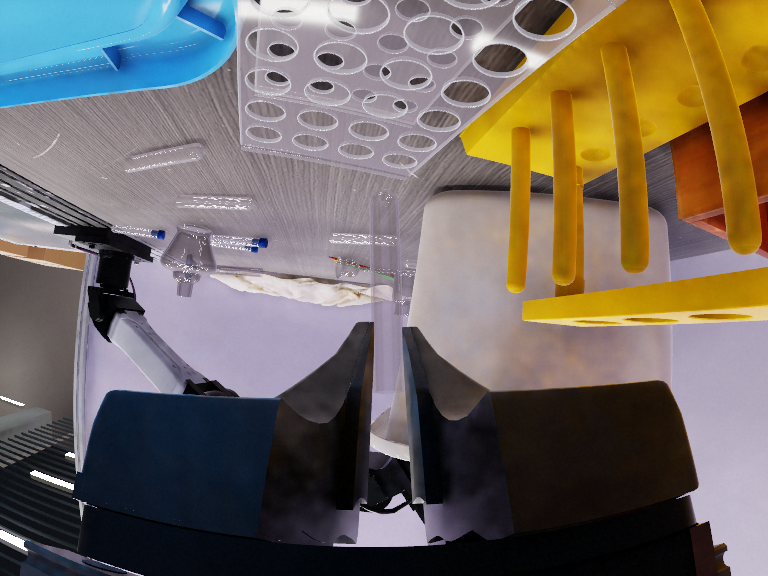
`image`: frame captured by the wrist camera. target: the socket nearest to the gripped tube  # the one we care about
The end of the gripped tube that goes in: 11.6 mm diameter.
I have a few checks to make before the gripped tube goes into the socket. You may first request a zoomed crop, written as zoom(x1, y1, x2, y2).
zoom(290, 130, 470, 310)
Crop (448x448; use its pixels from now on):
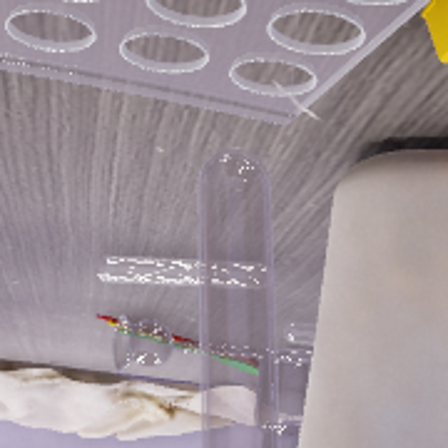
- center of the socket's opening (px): (273, 78)
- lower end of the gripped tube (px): (233, 151)
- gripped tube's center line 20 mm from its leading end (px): (236, 270)
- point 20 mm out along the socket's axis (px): (261, 192)
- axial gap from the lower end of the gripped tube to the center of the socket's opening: 13.8 mm
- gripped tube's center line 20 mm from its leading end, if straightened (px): (220, 271)
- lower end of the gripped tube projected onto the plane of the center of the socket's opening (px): (242, 74)
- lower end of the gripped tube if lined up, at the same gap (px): (265, 155)
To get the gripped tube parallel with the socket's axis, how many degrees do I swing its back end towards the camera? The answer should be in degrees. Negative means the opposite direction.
-3
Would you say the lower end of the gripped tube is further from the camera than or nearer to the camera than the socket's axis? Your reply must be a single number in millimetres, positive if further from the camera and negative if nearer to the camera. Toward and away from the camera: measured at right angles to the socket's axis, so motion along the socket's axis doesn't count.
-0.5
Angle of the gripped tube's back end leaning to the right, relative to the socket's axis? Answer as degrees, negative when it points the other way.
+7
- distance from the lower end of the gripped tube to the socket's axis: 5.2 mm
